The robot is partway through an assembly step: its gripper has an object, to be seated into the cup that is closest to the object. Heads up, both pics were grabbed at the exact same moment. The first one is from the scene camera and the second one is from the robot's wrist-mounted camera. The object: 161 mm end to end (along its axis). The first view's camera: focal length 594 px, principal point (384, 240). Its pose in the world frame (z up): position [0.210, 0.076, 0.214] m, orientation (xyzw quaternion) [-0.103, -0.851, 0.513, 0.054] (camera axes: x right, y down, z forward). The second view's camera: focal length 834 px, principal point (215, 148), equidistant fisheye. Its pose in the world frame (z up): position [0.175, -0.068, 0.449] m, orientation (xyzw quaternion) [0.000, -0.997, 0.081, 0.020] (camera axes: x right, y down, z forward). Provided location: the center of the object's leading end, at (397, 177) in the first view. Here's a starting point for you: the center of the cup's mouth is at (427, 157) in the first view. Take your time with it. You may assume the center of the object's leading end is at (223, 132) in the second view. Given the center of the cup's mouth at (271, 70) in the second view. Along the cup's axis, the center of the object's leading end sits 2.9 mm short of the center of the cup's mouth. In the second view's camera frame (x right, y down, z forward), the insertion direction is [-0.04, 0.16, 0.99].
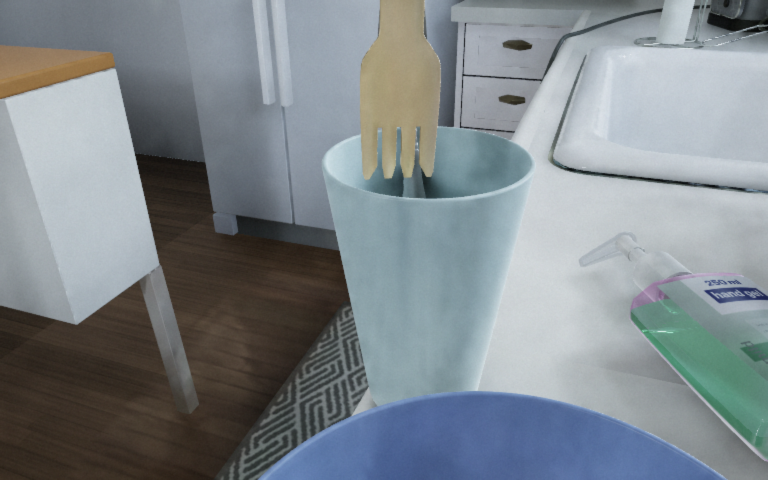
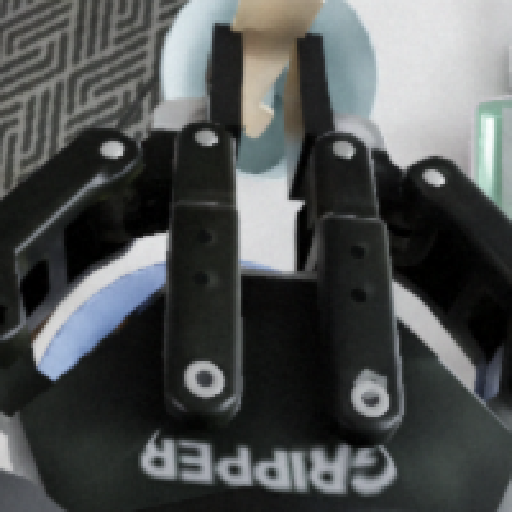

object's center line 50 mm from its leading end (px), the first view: (401, 38)
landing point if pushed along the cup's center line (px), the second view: (223, 133)

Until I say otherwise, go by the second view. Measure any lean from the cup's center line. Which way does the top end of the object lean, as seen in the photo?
Right

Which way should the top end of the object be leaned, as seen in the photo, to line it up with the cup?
Left

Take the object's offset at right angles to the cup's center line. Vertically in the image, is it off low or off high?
Low

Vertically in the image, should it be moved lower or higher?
Higher
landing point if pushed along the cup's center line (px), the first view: (397, 184)
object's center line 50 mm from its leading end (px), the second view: (236, 104)
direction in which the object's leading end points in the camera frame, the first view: [-0.02, 0.89, 0.45]
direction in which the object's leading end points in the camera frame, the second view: [-0.07, 0.17, 0.98]
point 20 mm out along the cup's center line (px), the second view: (277, 57)

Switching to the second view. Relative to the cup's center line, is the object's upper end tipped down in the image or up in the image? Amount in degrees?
0 degrees
